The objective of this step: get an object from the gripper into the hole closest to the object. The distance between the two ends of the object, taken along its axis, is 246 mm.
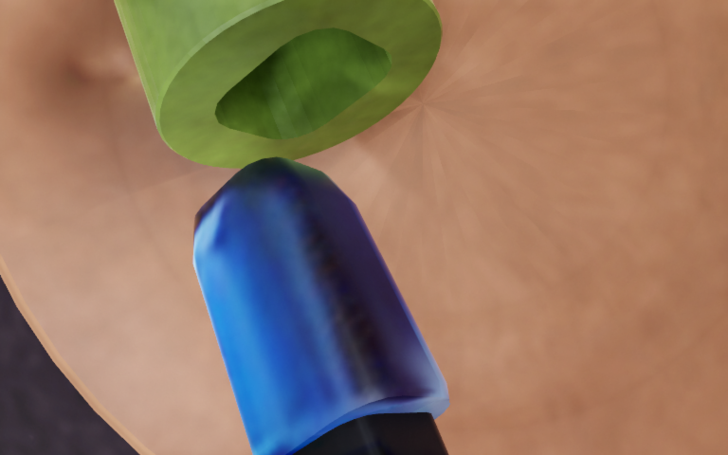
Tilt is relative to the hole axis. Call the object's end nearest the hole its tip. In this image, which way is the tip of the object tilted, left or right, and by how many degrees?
Left, 2 degrees
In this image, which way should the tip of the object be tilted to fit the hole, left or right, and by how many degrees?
Right, 2 degrees
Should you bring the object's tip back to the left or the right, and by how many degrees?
The right, 2°
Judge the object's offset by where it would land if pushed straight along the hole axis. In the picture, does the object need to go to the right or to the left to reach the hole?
It needs to go to the right.
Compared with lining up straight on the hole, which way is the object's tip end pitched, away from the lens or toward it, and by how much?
Away from the lens, 10°
